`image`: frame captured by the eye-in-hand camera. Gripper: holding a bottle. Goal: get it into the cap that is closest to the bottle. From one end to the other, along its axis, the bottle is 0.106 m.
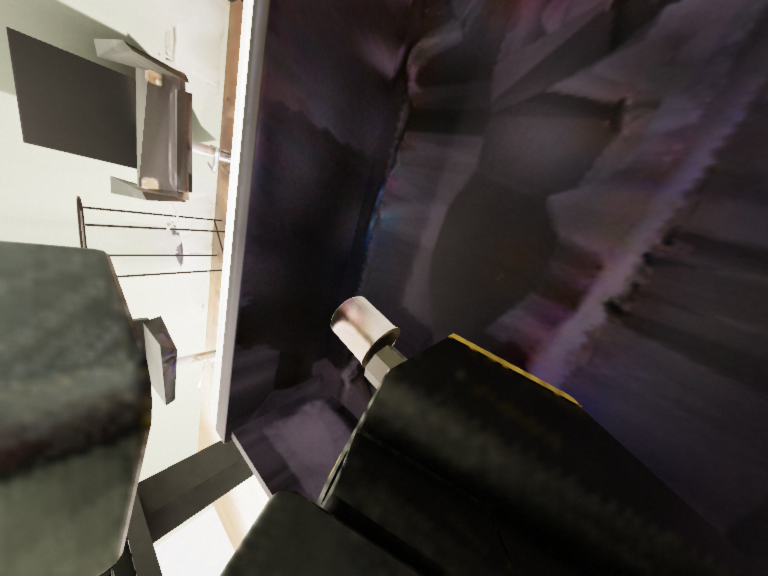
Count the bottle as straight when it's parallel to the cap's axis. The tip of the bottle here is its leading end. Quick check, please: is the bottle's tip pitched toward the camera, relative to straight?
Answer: No
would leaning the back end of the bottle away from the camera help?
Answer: yes
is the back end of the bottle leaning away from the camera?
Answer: no
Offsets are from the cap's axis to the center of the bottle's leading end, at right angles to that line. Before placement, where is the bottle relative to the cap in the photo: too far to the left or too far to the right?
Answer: It's too far to the left.
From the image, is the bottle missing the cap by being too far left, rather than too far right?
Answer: Yes
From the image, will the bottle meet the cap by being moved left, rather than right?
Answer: No
